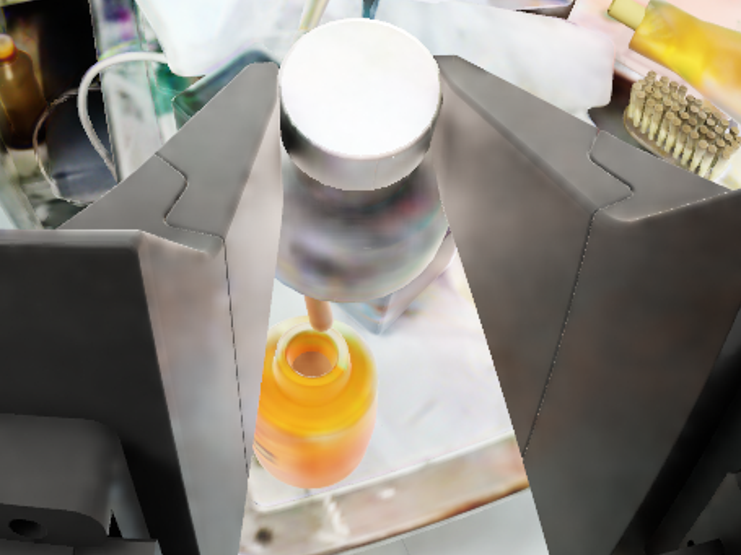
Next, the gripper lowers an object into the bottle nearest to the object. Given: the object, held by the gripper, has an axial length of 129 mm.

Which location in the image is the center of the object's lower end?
(321, 321)

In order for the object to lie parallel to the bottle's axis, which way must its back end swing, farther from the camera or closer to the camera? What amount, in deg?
farther, 8°

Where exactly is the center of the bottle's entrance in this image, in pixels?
(312, 353)

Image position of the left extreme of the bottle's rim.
(286, 352)

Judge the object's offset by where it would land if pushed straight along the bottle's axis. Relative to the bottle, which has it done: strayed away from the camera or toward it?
away

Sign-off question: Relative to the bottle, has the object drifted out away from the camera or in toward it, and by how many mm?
Out away from the camera, 8 mm

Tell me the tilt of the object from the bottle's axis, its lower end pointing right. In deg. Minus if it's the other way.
-1

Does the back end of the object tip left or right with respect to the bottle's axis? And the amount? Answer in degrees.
right, 1°

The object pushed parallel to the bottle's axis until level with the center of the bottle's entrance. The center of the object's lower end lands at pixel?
(321, 329)

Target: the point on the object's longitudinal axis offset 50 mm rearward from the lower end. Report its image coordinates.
(328, 266)

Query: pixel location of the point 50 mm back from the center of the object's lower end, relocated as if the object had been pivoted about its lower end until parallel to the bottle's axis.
(325, 238)
